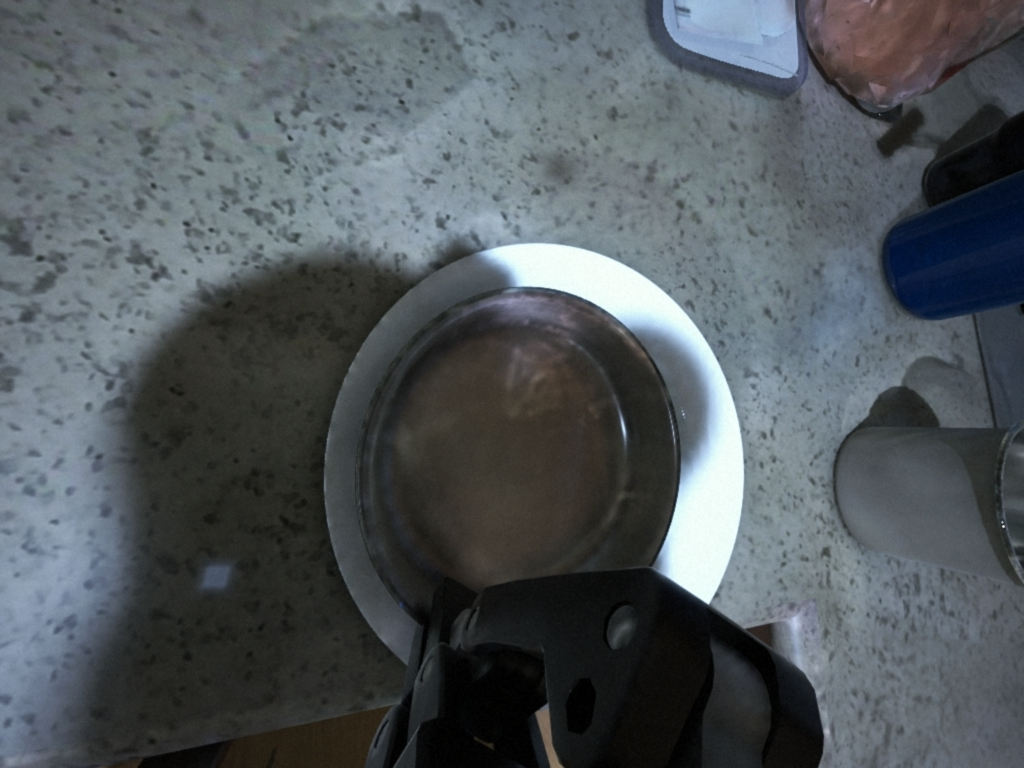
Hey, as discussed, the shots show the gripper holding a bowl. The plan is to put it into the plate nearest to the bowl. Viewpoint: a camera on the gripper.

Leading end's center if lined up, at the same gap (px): [584, 461]
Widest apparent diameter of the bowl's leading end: 265 px
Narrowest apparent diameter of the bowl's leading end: 237 px
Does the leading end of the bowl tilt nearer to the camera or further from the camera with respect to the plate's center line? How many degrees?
Nearer, 5.7°
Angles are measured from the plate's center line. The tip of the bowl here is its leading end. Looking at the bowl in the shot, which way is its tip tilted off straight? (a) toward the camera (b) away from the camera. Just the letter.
a
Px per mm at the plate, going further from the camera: 1.8
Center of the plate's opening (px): [573, 459]
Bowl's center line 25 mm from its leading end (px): [547, 462]
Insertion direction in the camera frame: [-0.31, 0.12, 0.94]
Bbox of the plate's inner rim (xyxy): [339, 255, 736, 697]
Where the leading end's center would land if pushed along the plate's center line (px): [511, 453]
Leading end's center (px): [519, 454]
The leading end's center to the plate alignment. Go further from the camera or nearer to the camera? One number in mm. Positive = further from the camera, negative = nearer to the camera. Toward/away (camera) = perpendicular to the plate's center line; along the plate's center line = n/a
32
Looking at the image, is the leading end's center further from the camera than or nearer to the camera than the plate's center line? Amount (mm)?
Nearer, 32 mm
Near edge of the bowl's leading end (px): [386, 432]
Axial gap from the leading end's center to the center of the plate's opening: 11 mm
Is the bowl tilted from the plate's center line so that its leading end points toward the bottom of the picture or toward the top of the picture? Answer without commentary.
Up
